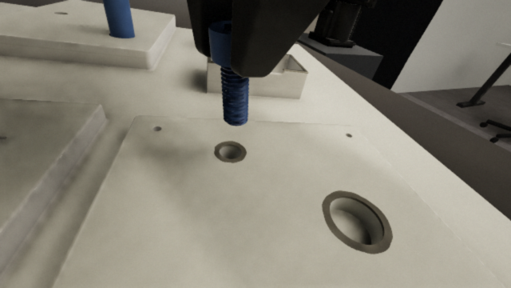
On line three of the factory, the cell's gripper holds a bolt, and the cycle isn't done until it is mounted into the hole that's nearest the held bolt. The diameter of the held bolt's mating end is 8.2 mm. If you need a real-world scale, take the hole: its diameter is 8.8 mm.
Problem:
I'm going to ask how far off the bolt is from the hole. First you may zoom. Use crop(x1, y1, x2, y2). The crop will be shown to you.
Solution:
crop(160, 60, 300, 200)
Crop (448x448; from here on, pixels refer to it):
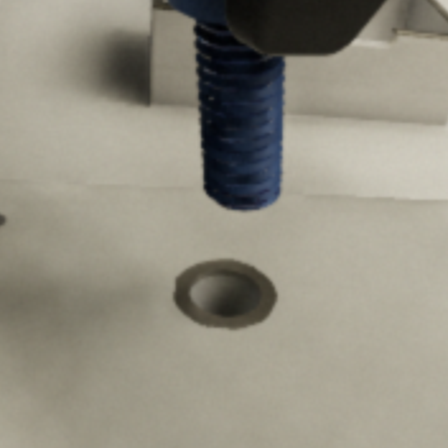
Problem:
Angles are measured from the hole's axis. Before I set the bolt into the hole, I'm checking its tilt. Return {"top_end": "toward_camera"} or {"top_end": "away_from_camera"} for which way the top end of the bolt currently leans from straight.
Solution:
{"top_end": "toward_camera"}
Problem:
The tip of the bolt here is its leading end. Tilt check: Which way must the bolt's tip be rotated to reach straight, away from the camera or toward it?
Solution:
The tip must be rotated 4.7° toward the camera.
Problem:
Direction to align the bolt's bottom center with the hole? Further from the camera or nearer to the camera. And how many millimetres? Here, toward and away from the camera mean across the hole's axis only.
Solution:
further, 2 mm
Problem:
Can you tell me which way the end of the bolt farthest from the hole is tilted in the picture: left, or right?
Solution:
Left
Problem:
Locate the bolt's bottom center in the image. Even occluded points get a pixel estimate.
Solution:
(242, 189)
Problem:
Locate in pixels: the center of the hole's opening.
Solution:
(225, 292)
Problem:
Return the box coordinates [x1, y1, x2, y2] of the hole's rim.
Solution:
[189, 269, 261, 316]
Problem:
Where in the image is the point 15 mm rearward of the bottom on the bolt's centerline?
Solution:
(240, 55)
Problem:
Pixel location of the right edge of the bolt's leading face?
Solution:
(281, 190)
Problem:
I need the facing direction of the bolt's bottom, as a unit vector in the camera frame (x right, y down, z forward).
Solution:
[-0.05, 0.73, 0.68]
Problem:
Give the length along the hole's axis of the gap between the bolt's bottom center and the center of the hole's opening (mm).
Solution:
16 mm
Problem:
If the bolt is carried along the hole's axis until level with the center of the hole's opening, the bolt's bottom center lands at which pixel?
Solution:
(229, 301)
